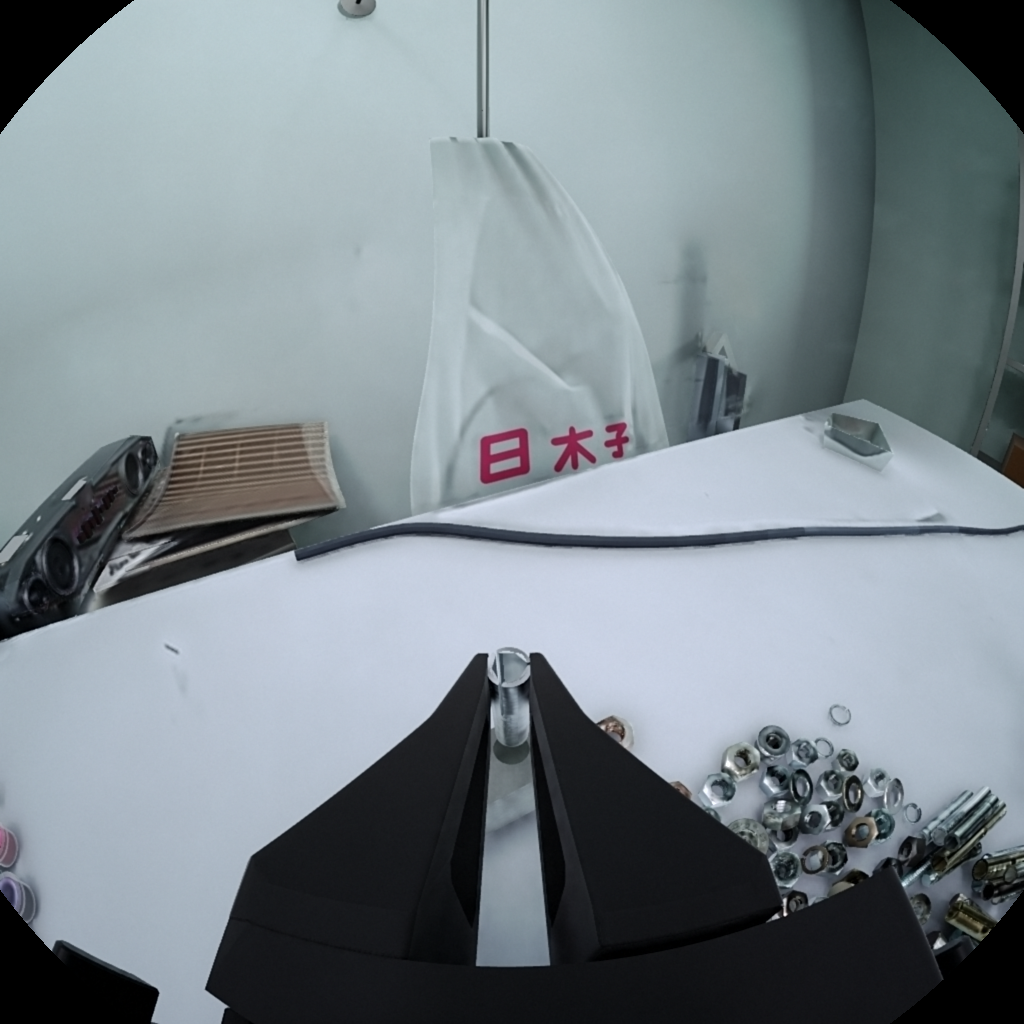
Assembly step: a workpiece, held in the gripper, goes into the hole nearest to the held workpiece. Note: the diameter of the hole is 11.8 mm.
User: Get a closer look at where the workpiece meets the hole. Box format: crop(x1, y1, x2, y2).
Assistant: crop(450, 620, 600, 770)
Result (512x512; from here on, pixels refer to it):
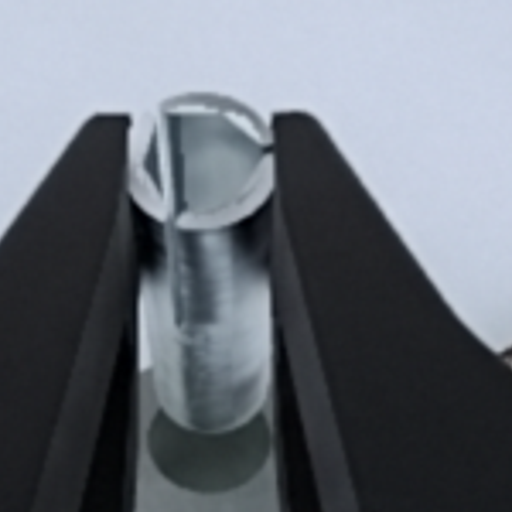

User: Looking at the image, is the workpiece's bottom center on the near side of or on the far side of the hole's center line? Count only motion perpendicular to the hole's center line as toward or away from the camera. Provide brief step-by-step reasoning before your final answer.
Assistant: Bottom at (211, 381), hole at (209, 439)
Gap along the axis ≈ 7.5 mm
Pushed straight in, it lands at (211, 415)
Its miss has a component of 23.4 px to the far side
Scale that way ≈ 8.94 px/mm
Offset = 23.4 / 8.94 = 2.6 mm
=> far side

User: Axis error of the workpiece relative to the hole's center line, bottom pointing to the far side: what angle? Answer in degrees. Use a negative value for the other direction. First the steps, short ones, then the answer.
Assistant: If it were straight, the workpiece would be seen about 28° from end-on
It's seen about 19° from end-on
Its back end leans 28 - 19 = 9° to the near side, so its bottom points to the far side
=> 9
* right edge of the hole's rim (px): (271, 438)
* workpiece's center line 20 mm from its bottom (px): (207, 305)
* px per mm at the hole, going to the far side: 9.0
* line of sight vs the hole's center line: 25°
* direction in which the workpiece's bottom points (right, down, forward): [0.02, 0.74, 0.68]
